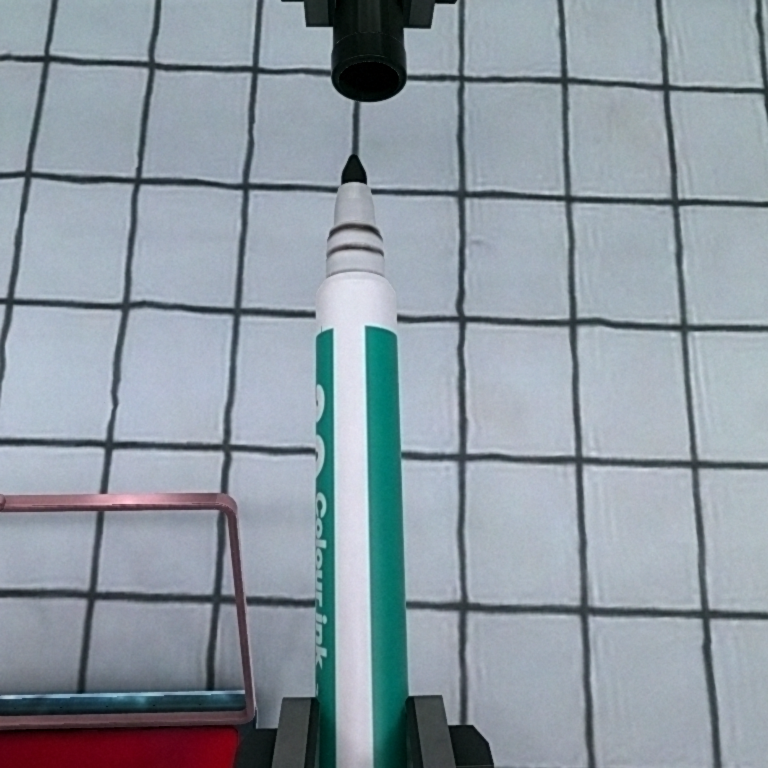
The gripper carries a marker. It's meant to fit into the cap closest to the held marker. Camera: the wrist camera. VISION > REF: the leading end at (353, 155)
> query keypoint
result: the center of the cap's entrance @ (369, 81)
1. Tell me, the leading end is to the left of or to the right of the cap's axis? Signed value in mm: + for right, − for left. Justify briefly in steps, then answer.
Leading end at (353, 155), cap at (369, 81)
Gap along the axis ≈ 15.7 mm
Pushed straight in, it lands at (353, 91)
Its miss has a component of 16.3 px left
Scale that way ≈ 4.68 px/mm
Offset = 16.3 / 4.68 = 3.5 mm
Answer: -3.5
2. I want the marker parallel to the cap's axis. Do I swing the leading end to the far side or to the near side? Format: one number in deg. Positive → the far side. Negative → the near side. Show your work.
If it were straight, the marker would be seen about 58° from end-on
It's seen about 59° from end-on
Its back end leans 59 - 58 = 1° to the far side, so its leading end points to the near side
Answer: 1
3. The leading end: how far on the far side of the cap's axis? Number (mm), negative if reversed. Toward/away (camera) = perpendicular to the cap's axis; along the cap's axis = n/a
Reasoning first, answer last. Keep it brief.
Leading end at (353, 155), cap at (369, 81)
Gap along the axis ≈ 15.7 mm
Pushed straight in, it lands at (353, 91)
Its miss has a component of 10.4 px to the far side
Scale that way ≈ 2.87 px/mm
Offset = 10.4 / 2.87 = 3.6 mm
Answer: 3.6
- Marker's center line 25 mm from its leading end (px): (355, 265)
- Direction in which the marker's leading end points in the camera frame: [-0.02, -0.96, 0.28]
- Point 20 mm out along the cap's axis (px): (370, 164)
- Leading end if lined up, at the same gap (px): (370, 146)
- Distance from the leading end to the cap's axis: 5.0 mm
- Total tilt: 1°
